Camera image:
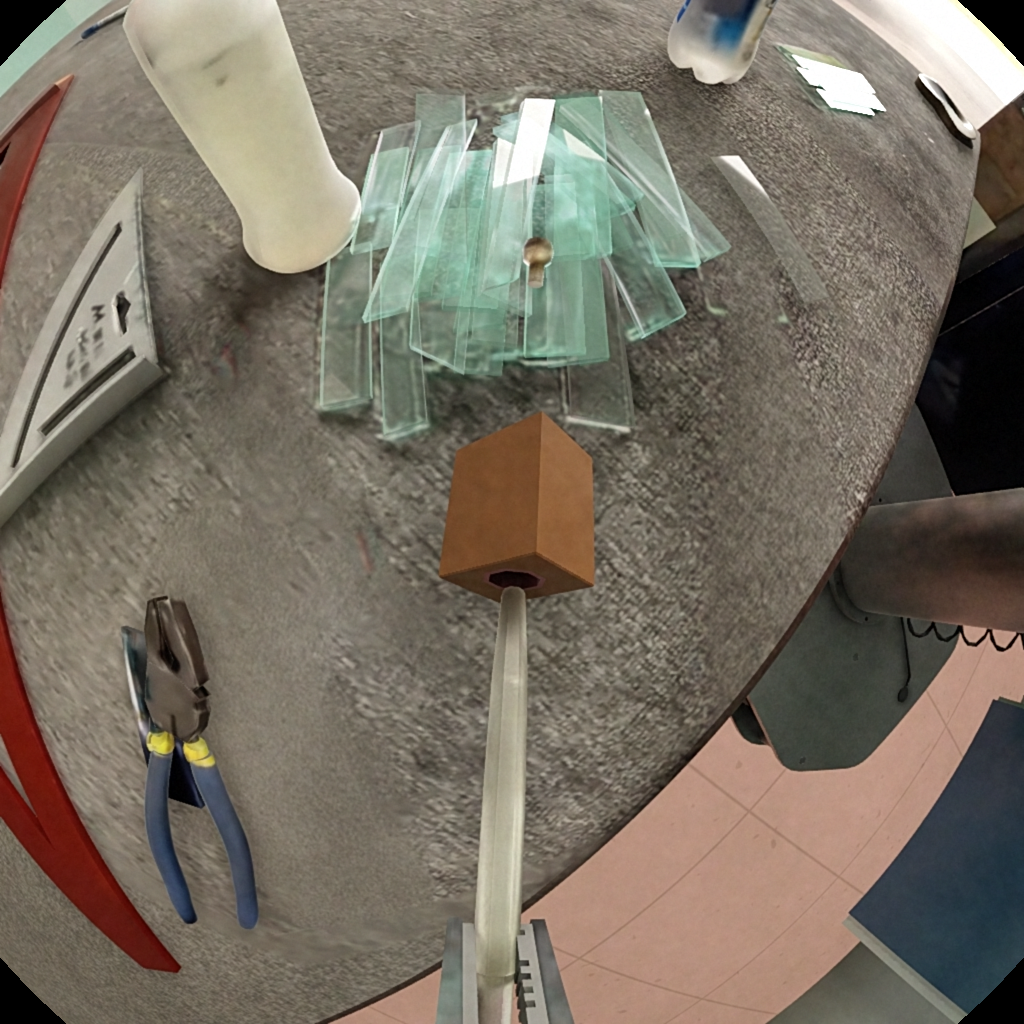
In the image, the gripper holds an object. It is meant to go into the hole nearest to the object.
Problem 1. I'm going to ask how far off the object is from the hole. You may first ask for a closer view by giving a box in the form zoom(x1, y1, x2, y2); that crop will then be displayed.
zoom(430, 550, 610, 730)
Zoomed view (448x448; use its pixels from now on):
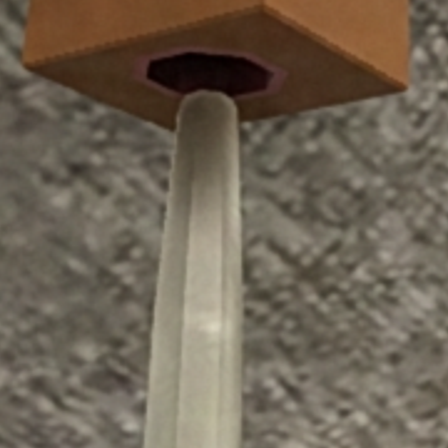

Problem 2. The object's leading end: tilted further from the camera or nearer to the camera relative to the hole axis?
further

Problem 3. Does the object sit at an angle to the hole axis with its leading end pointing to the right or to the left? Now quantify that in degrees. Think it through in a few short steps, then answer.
Leading end at [207, 102]
30 mm back along its center line: [196, 336]
If it were straight, that would be at [191, 346]
The difference has a component of 4.6 px to the right
At about 8.9 px/mm, that's 4.6 / 8.9 = 0.5 mm
Its back end leans asin(0.5 / 30) = 1° that way, so its leading end points to the left
Answer: 1 degree left

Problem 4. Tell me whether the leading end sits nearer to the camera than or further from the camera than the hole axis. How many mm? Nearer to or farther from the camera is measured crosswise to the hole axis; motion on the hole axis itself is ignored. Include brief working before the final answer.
Leading end at [207, 102], hole at [209, 75]
Gap along the axis ≈ 1.7 mm
Pushed straight in, it lands at [208, 89]
Its miss has a component of 13.4 px further from the camera
Scale that way ≈ 2.76 px/mm
Offset = 13.4 / 2.76 = 4.9 mm
Answer: 4.9 mm further
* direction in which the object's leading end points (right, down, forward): [0.04, -0.78, 0.62]
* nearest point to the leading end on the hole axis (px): [208, 89]
